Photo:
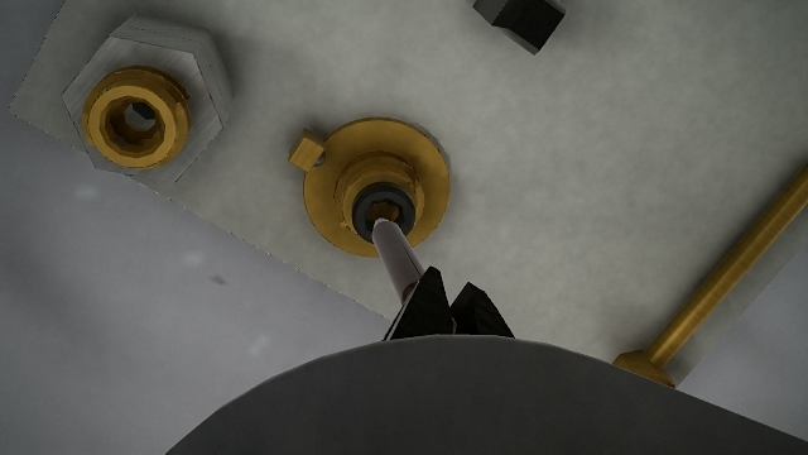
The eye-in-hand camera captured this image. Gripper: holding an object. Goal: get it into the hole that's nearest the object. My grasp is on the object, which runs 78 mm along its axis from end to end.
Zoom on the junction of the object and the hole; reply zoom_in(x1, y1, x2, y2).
zoom_in(330, 160, 460, 290)
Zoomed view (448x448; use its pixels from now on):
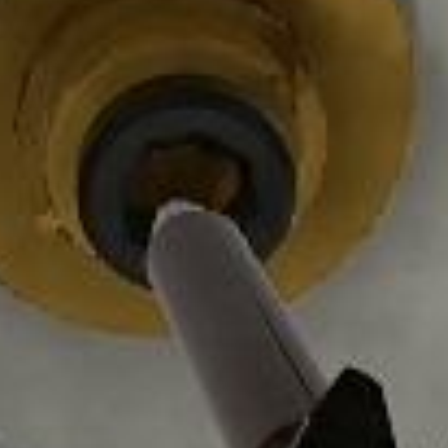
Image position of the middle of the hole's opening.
(187, 198)
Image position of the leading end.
(177, 220)
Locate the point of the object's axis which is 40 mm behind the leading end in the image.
(261, 383)
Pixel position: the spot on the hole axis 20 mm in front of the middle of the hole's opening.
(206, 303)
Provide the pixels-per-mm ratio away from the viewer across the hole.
11.5
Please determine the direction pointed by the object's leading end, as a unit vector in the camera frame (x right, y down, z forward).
[-0.16, -0.27, 0.95]
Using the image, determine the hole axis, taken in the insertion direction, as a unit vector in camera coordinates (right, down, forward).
[-0.09, -0.40, 0.91]
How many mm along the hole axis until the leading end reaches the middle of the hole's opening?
6.5 mm
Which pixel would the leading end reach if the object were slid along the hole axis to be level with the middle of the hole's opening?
(171, 188)
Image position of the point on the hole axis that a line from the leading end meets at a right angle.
(193, 230)
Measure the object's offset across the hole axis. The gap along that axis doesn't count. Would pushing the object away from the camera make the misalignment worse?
No
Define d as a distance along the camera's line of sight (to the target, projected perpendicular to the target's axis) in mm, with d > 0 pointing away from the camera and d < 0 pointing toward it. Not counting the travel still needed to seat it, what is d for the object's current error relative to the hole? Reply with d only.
-1.1
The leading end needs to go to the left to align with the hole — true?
No
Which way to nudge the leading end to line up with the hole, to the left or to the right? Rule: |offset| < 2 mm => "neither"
neither
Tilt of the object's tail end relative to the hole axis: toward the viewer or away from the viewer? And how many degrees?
Toward, 7°
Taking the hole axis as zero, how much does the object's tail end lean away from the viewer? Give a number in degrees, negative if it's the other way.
-7
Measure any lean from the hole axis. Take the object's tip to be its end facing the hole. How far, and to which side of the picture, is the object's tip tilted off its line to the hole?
5° to the left
